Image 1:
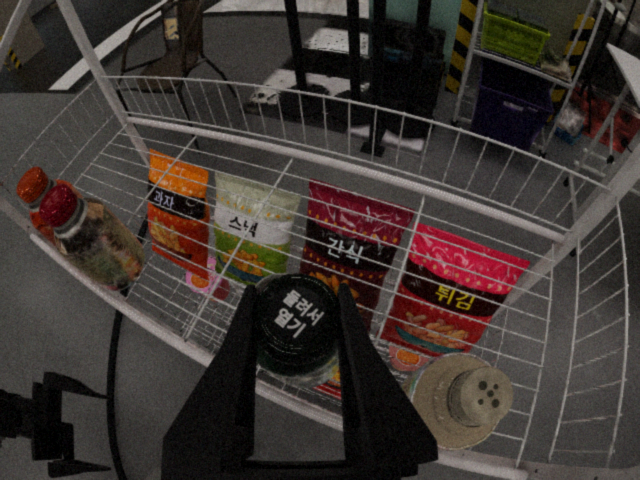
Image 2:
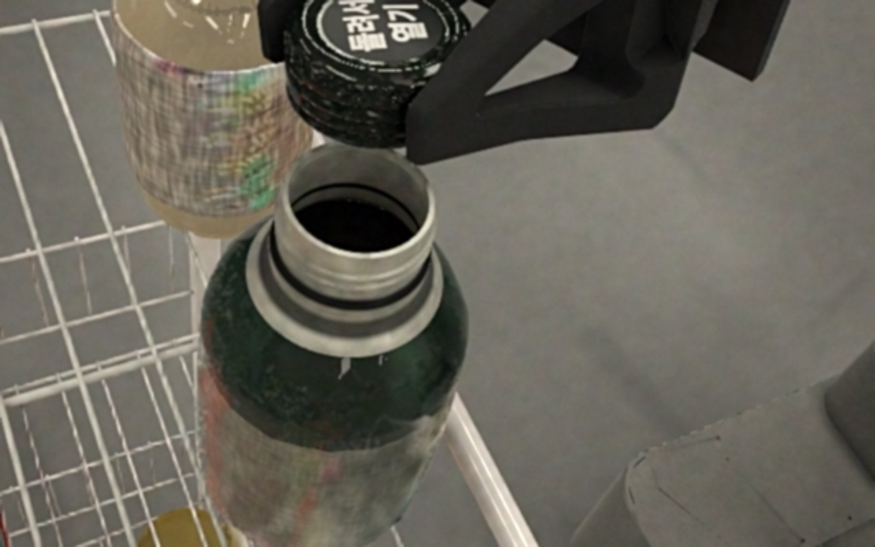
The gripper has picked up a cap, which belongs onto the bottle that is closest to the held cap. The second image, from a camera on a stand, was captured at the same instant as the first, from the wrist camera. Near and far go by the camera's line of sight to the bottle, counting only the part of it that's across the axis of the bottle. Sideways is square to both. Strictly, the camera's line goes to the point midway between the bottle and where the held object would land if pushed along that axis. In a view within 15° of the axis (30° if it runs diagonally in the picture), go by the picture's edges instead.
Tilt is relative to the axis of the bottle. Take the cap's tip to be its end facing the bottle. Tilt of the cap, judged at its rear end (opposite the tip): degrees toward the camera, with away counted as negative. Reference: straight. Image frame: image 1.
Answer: 4°
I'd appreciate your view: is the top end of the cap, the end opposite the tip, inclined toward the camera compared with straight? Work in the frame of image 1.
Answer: Yes
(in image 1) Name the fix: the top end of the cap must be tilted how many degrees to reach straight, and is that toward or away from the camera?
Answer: 4 degrees away from the camera
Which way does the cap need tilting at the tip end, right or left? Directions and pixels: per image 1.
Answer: Right
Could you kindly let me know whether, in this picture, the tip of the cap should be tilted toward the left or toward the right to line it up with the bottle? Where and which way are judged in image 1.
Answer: The tip should be tilted toward the right.
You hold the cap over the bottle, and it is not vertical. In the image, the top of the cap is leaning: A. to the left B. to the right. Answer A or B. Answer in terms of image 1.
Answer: B
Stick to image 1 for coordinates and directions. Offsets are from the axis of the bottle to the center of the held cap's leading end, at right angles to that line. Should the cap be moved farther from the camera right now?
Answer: Yes
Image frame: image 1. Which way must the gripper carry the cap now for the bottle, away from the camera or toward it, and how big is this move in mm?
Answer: Away from the camera, 18.7 mm.
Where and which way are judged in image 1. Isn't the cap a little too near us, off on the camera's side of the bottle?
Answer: Yes
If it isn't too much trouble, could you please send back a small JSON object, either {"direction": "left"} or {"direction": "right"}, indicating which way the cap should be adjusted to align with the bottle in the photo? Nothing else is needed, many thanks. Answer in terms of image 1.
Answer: {"direction": "left"}
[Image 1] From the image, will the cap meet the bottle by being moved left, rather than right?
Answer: Yes
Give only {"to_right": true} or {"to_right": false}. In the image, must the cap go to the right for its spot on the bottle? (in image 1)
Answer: {"to_right": false}
